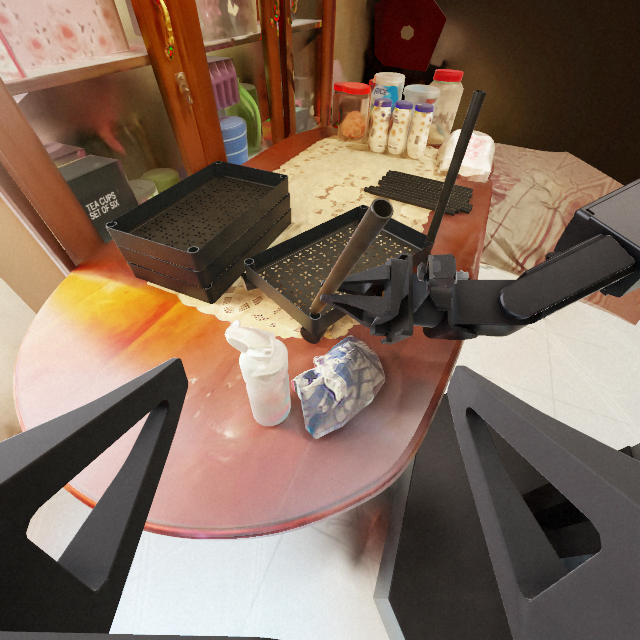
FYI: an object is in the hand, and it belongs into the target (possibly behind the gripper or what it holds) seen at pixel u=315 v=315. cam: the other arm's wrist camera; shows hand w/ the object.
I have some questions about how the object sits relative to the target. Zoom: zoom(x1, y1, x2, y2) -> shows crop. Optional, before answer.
zoom(240, 250, 340, 350)
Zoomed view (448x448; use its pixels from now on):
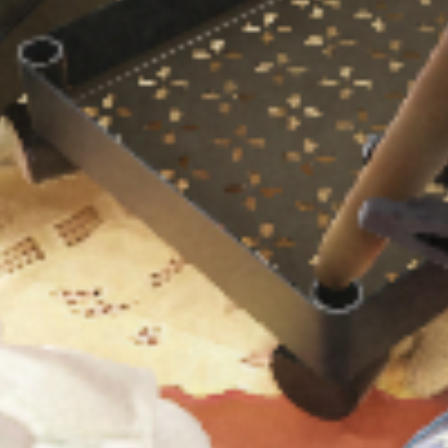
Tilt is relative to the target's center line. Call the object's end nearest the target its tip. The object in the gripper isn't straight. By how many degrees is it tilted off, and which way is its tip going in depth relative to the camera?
27.0°, tip away from the camera
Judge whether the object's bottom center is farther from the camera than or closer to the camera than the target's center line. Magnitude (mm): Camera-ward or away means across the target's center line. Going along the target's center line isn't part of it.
Farther, 7.0 mm
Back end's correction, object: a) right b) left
b
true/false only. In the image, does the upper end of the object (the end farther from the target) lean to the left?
false
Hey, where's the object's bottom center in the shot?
x=334, y=269
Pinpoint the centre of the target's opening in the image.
x=337, y=293
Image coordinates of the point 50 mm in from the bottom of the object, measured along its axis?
x=367, y=221
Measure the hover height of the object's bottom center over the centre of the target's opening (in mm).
3.6 mm
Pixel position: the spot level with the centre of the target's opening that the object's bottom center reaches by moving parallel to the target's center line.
x=334, y=277
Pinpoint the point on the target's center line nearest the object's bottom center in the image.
x=337, y=285
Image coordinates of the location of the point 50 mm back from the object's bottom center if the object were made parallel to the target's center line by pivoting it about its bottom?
x=336, y=153
